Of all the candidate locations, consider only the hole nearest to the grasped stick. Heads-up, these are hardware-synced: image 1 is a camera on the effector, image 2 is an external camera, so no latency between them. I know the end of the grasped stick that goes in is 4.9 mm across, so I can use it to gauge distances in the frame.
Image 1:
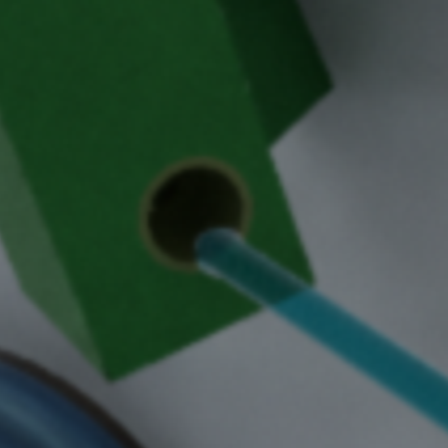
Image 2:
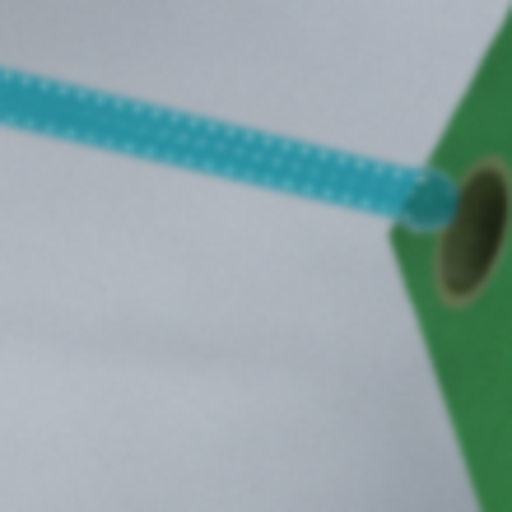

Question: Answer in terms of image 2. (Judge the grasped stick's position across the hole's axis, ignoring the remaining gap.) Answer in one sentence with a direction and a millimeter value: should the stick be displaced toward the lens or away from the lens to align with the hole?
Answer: It should be displaced 2.9 mm toward the lens.
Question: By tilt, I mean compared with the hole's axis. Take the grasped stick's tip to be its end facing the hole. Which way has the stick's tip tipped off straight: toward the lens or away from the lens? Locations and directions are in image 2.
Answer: Toward the lens, by 1.8°.
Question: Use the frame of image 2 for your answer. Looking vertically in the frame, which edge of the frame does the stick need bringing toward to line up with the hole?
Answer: The bottom edge
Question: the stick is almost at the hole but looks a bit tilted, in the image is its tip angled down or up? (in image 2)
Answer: its tip is angled up.
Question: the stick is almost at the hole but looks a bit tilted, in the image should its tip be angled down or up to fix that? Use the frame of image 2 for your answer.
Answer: its tip should be angled down.
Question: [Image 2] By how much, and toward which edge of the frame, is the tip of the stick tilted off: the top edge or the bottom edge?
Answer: 2.9° toward the top edge
